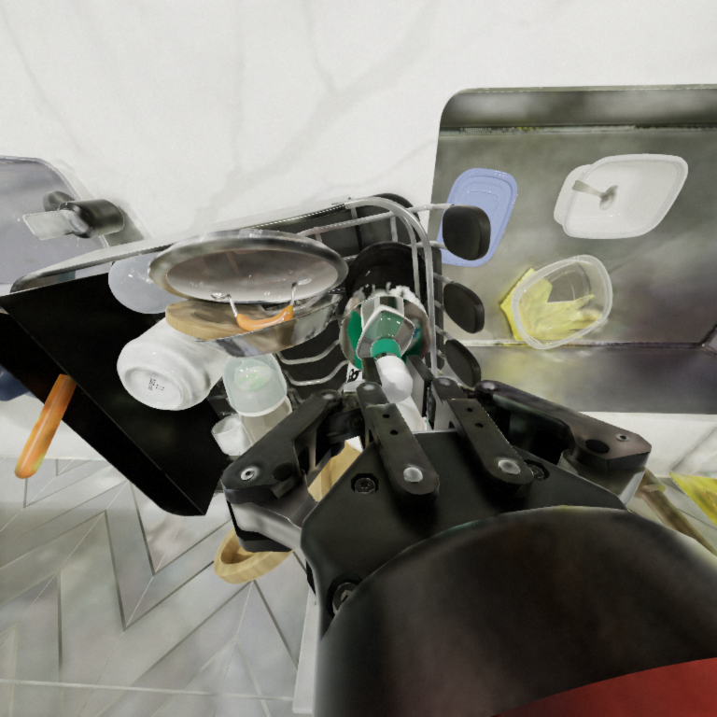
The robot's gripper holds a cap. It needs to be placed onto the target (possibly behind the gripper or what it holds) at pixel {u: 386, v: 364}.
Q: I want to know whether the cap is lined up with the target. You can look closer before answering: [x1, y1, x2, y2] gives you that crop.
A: [350, 340, 450, 440]
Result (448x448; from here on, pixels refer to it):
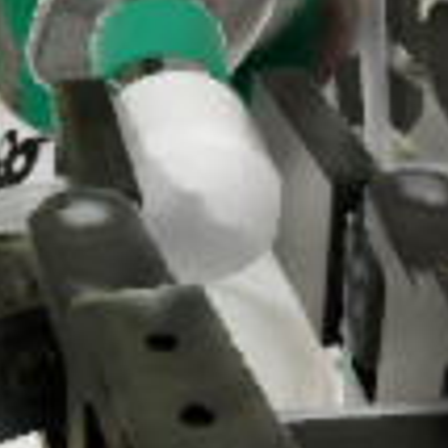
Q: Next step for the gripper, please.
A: Tilt the cap's rear end 9.0 degrees left and 5.1 degrees farther from the camera, pivoting on its leading end. Shift the cap 0.7 mm left and 1.4 mm closer to the camera. Then push it straight on.
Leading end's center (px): (170,144)
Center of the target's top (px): (163,109)
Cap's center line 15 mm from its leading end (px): (193,203)
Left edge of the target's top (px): (92,114)
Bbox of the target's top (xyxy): [93, 51, 232, 164]
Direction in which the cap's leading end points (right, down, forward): [-0.10, -0.47, 0.88]
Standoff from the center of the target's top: 6.5 mm
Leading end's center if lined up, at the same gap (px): (165,136)
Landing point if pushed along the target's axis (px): (168,117)
